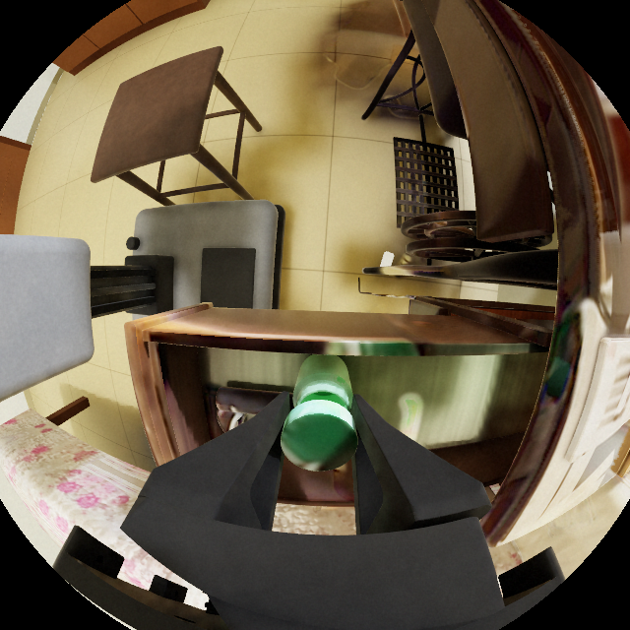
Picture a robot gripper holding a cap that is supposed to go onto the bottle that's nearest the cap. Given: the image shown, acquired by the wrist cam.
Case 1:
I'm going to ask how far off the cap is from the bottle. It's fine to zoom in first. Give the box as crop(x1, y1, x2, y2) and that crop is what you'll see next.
crop(260, 360, 390, 490)
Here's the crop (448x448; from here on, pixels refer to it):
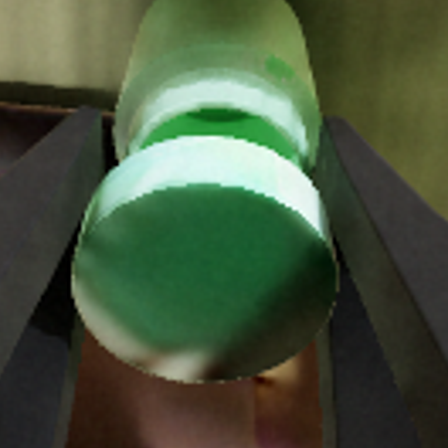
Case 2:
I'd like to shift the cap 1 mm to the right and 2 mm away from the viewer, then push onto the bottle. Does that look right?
No. That move goes the wrong way. Move the cap 1 mm to the right and 2 mm toward the viewer. Then push it straight on.
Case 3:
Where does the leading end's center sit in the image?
[206, 238]
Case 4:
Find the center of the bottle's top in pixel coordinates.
[216, 184]
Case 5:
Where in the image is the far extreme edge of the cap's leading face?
[202, 328]
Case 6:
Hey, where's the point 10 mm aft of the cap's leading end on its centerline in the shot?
[204, 288]
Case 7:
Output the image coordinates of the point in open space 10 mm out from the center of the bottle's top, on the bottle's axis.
[214, 227]
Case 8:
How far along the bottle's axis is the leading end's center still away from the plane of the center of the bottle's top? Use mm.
9 mm
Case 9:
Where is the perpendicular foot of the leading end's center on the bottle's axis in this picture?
[214, 224]
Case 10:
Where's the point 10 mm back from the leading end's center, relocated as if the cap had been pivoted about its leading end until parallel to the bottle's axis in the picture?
[203, 288]
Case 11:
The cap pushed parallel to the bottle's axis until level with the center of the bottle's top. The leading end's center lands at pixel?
[208, 197]
